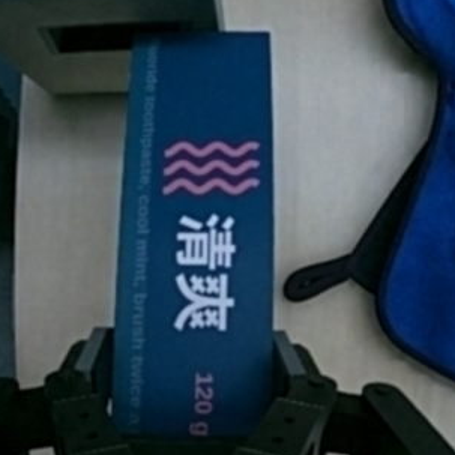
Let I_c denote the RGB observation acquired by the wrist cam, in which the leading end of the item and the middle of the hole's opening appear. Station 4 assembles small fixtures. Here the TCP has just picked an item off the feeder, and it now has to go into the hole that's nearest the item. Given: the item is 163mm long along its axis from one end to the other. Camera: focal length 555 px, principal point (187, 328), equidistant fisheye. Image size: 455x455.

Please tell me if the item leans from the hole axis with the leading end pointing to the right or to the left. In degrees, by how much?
Right, 1°
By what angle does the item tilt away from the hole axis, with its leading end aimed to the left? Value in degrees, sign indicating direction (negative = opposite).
-1
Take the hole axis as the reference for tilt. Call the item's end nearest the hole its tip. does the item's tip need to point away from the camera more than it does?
no
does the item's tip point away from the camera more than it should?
yes
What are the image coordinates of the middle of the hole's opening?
(115, 37)
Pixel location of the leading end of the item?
(198, 50)
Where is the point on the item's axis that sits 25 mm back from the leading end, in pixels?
(196, 102)
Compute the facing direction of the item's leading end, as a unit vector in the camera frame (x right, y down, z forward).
[0.04, -0.99, 0.10]
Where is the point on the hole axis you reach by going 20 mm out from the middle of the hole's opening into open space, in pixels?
(111, 83)
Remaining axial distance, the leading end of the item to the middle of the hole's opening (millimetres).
5 mm
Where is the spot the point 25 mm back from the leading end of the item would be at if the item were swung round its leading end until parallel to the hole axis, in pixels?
(195, 108)
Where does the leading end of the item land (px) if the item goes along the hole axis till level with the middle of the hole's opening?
(198, 40)
